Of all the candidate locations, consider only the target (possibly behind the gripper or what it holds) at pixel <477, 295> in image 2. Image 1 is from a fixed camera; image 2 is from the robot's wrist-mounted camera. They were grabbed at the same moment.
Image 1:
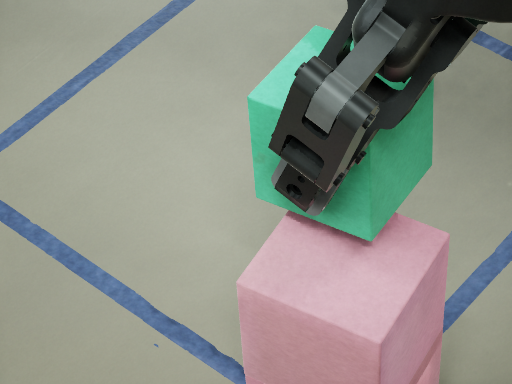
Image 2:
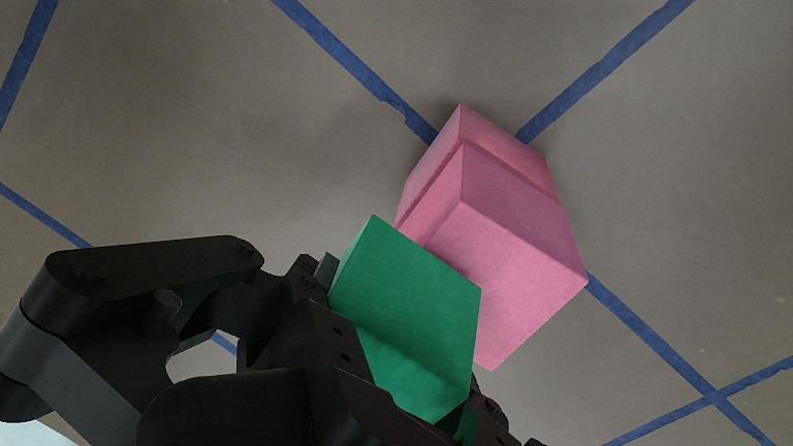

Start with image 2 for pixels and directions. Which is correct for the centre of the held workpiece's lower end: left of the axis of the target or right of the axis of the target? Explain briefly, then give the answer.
Leading end at (391, 292), target at (477, 295)
Gap along the axis ≈ 5.4 mm
Pushed straight on, it lands at (393, 283)
Its miss has a component of 84.5 px left
Scale that way ≈ 2.61 px/mm
Offset = 84.5 / 2.61 = 32.4 mm
Answer: left

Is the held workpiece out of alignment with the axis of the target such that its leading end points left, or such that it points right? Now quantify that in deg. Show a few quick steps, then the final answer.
Leading end at (391, 292)
30 mm back along its center line: (370, 348)
If it were straight, that would be at (378, 348)
The difference has a component of 8.0 px left
At about 3.04 px/mm, that's 8.0 / 3.04 = 2.6 mm
Its tail end leans asin(2.6 / 30) = 5° that way, so its leading end points right
Answer: right, 5°

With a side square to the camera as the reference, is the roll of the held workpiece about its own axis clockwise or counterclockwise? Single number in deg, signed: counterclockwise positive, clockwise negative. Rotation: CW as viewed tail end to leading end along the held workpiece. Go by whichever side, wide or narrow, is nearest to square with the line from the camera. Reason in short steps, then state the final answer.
Across its leading end, its midline runs from (339, 257) to (442, 326)
Square to the camera, that would run from (332, 269) to (451, 314)
So it's rolled about 17° clockwise
Answer: -17

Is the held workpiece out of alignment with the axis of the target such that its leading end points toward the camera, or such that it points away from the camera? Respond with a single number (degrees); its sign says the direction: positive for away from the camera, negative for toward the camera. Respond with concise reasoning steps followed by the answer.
If it were straight, the held workpiece would be seen about 39° from end-on
It's seen about 41° from end-on
Its tail end leans 41 - 39 = 2° away from the camera, so its leading end points toward the camera
Answer: -2

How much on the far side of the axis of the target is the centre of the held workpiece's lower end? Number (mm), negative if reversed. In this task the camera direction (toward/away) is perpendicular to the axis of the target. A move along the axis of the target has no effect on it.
-0.6

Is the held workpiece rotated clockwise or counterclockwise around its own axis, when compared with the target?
clockwise

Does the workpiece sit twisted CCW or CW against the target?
It sits twisted 2° CW.

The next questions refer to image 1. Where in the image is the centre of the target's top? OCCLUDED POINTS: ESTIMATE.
(344, 256)

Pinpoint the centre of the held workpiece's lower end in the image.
(344, 181)

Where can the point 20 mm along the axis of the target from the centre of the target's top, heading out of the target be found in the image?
(344, 221)

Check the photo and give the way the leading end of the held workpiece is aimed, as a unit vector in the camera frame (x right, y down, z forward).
[0.06, 0.73, 0.68]

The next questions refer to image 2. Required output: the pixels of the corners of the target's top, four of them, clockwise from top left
(460, 200), (591, 282), (491, 373), (374, 307)

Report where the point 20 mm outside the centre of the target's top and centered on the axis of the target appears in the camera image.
(477, 331)

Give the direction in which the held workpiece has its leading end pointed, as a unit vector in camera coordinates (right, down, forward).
[0.22, -0.50, 0.84]

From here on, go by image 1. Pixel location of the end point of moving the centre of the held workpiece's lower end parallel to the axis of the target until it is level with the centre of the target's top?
(344, 191)
